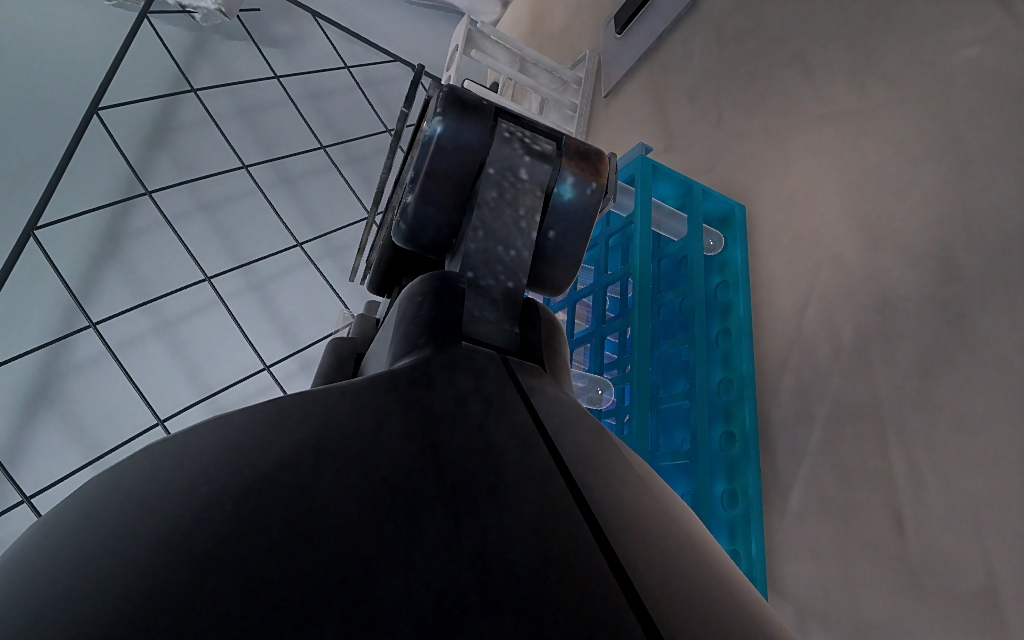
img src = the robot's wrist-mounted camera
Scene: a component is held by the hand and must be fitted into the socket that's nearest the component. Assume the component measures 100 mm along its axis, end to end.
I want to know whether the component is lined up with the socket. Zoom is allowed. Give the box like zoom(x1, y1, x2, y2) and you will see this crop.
zoom(550, 320, 700, 470)
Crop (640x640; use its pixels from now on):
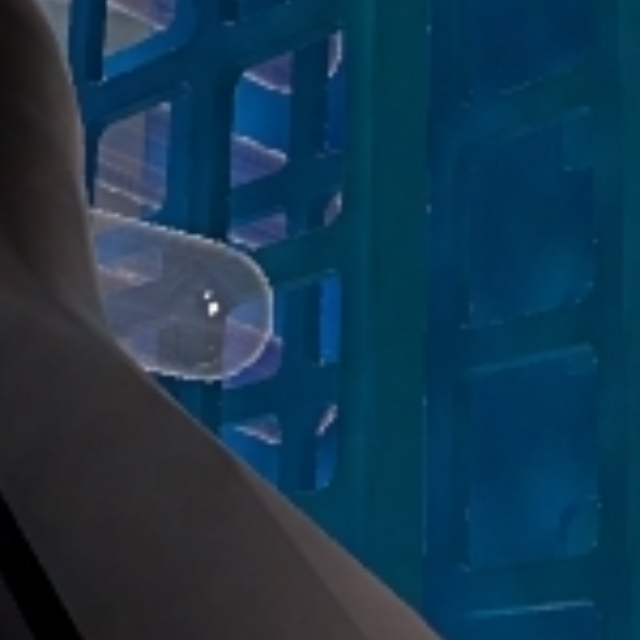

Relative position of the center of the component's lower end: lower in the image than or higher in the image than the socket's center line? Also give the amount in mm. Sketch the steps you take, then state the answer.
Leading end at (259, 324), socket at (266, 390)
Gap along the axis ≈ 2.4 mm
Pushed straight in, it lands at (281, 330)
Its miss has a component of 61.9 px toward the top of the picture
Scale that way ≈ 11.72 px/mm
Offset = 61.9 / 11.72 = 5.3 mm
Final answer: 5.3 mm higher

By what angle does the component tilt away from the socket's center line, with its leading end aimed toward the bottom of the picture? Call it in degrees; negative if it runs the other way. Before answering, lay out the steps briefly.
Leading end at (259, 324)
10 mm back along its center line: (163, 300)
If it were straight, that would be at (165, 299)
The difference has a component of 1.3 px toward the bottom of the picture
At about 11.99 px/mm, that's 1.3 / 11.99 = 0.1 mm
Its rear end leans asin(0.1 / 10) = 1° that way, so its leading end points toward the top of the picture
Final answer: -1
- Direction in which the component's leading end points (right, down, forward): [0.87, 0.26, 0.42]
